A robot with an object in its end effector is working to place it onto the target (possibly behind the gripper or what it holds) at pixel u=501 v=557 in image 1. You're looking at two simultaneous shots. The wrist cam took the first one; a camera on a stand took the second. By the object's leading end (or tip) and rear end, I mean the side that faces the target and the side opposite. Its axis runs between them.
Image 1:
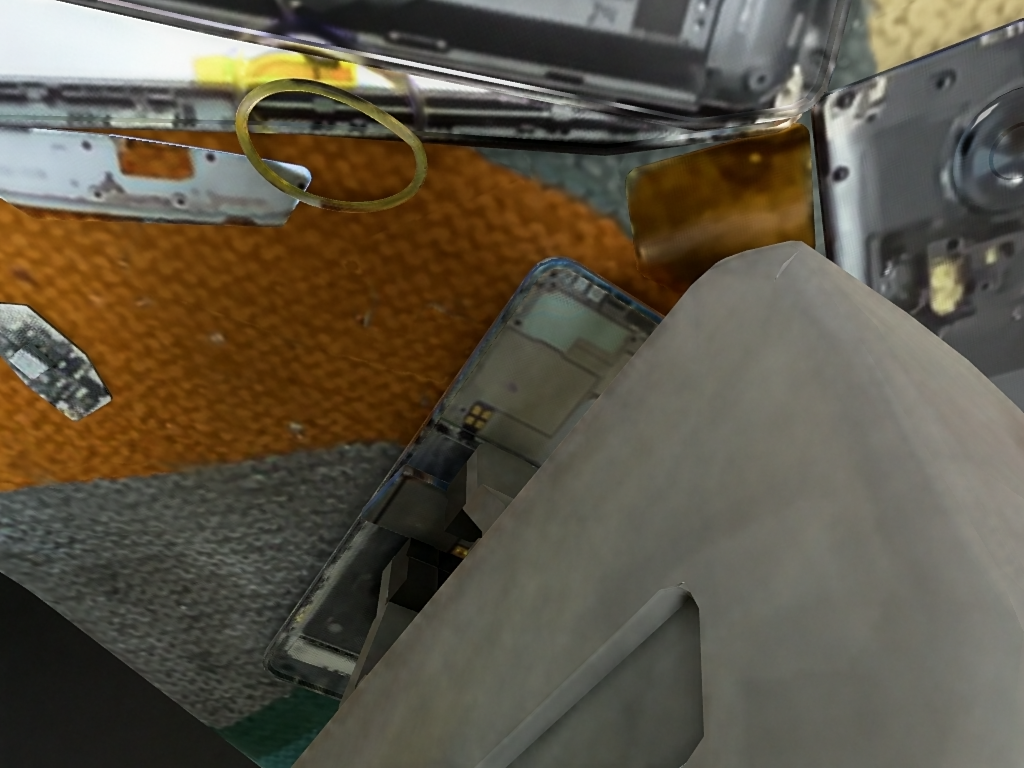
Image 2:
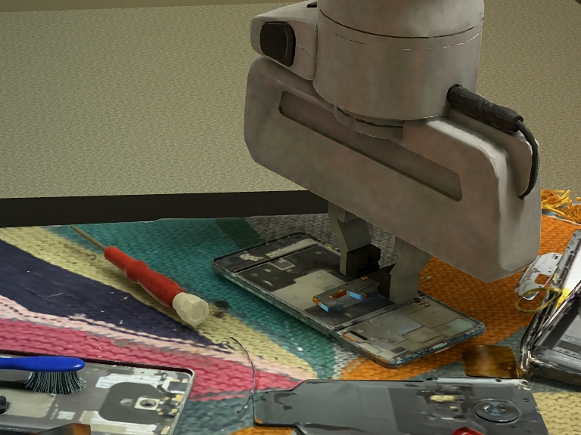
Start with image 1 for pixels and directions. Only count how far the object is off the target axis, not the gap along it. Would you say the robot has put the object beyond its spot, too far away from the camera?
No

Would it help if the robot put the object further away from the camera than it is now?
Yes

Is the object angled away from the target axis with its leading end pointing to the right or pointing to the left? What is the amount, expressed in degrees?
1.4 degrees left
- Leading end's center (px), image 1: (498, 537)
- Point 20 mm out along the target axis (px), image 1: (502, 619)
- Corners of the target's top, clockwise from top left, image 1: (550, 248), (818, 416), (471, 748), (248, 670)
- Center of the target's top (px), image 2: (344, 292)
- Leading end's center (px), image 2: (363, 290)
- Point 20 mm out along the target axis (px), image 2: (347, 261)
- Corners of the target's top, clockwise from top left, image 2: (205, 260), (303, 228), (491, 327), (391, 366)
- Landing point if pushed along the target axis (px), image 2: (362, 295)
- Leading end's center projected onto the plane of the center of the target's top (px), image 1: (497, 528)

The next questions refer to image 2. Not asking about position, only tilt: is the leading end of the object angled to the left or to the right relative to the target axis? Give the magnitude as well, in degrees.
1.0 degrees right

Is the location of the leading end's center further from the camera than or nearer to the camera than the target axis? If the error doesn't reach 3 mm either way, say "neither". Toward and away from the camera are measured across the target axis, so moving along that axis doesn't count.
neither

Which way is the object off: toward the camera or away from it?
Toward the camera, 1.2 mm.

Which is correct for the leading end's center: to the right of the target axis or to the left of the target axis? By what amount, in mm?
10.2 mm right

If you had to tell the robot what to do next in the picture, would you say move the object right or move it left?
I'd say move it left.
